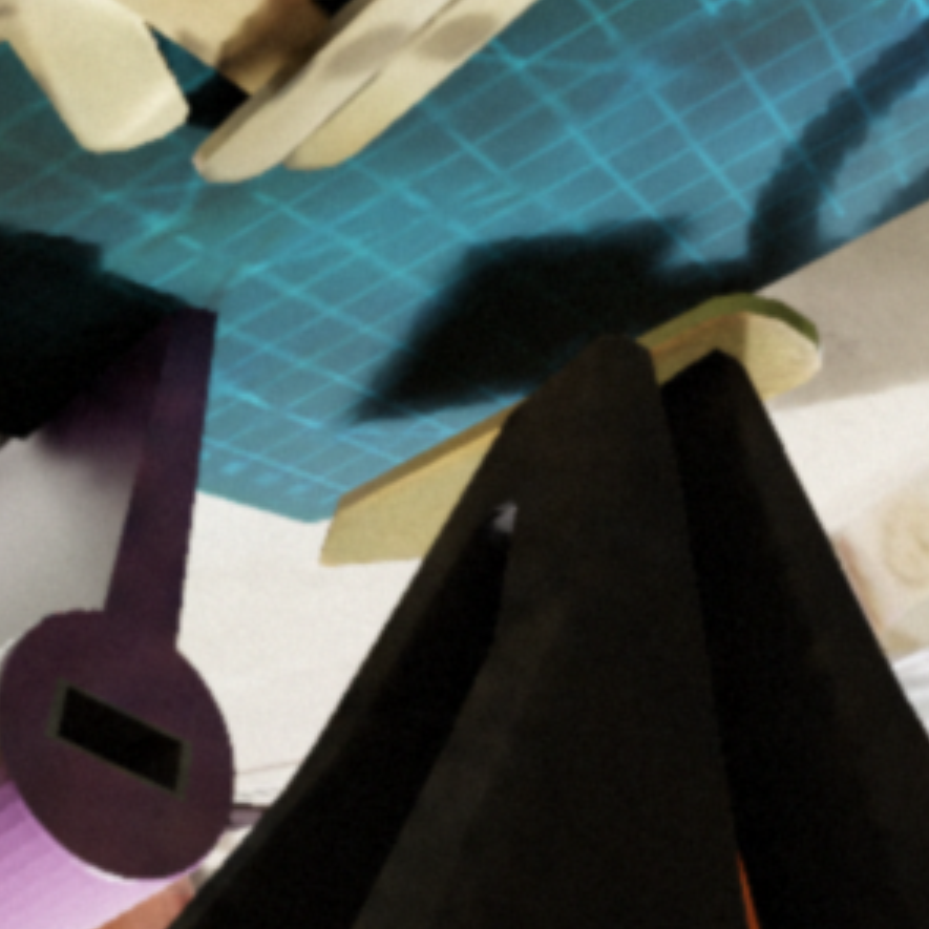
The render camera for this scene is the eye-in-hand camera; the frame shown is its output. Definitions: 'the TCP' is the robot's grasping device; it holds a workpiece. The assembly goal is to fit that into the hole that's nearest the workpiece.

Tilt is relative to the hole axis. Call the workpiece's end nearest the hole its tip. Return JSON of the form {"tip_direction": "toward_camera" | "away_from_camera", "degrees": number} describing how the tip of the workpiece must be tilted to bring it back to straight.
{"tip_direction": "toward_camera", "degrees": 11}

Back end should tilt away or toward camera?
away

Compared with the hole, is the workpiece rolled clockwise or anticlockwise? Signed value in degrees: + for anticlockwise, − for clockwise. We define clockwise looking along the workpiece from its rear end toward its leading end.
+2

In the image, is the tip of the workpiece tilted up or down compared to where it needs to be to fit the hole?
up

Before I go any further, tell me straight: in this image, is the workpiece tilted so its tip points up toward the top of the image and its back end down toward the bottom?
Yes

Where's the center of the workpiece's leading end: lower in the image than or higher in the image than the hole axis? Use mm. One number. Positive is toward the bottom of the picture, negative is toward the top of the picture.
-3.4

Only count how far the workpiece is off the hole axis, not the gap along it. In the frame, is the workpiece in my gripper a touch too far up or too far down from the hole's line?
up

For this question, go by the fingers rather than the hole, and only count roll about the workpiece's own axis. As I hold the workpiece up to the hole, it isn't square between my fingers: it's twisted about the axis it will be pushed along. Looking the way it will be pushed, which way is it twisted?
Counterclockwise

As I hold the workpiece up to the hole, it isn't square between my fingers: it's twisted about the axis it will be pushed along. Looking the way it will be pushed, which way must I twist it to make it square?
Clockwise

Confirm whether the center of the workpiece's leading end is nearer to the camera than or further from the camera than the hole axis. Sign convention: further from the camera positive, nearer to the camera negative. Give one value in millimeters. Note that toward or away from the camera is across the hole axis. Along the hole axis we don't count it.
+3.8

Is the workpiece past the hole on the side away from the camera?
Yes
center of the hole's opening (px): (121, 739)
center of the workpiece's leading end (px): (323, 557)
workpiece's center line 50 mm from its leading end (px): (725, 357)
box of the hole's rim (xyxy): [57, 685, 182, 793]
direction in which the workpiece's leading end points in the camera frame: [-0.63, 0.37, 0.68]
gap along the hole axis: 30.8 mm
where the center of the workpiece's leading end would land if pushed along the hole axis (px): (126, 695)
